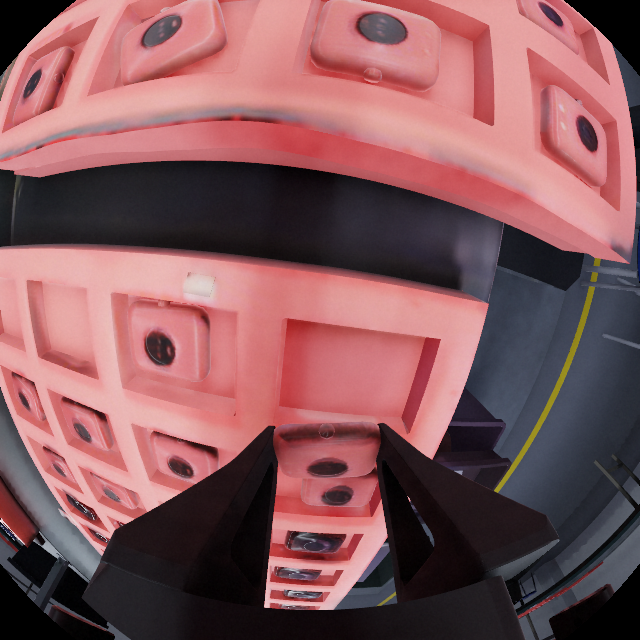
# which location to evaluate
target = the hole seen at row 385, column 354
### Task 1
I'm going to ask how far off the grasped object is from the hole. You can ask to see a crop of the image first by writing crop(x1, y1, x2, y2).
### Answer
crop(210, 250, 540, 580)
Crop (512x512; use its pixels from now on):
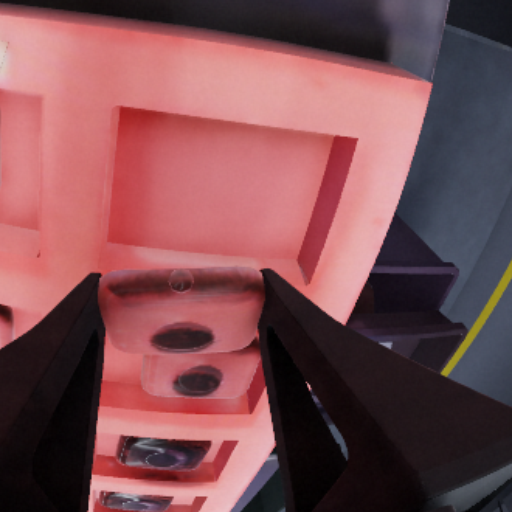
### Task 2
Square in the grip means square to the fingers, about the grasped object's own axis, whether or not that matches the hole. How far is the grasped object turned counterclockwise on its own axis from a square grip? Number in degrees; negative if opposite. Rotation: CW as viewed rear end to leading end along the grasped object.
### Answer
+1
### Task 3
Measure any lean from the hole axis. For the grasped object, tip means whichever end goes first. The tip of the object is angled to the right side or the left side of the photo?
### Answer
It is angled to the right side.
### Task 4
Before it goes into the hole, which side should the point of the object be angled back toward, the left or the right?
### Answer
It should be angled back toward the left.
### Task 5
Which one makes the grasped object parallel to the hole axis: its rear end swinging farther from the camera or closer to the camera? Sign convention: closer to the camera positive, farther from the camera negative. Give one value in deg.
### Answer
+16
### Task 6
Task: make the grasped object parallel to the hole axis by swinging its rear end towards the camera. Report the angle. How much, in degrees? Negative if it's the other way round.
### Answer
+16
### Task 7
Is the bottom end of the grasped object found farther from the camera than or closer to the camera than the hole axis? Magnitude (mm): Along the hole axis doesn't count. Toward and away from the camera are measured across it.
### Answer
Farther, 23.3 mm
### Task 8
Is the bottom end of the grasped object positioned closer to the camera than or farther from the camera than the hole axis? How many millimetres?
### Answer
Farther, 23.3 mm
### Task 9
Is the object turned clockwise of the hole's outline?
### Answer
No.
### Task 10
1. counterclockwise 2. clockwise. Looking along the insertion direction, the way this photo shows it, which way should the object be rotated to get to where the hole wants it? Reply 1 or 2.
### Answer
2
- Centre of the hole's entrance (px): [224, 209]
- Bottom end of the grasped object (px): [181, 302]
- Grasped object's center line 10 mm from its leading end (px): [182, 334]
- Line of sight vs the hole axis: 31°
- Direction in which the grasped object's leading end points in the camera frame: [-0.01, -0.54, 0.84]
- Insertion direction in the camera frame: [-0.01, -0.29, 0.96]
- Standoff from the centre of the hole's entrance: 7.5 mm
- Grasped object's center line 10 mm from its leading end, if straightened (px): [182, 328]
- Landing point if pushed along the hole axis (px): [180, 285]
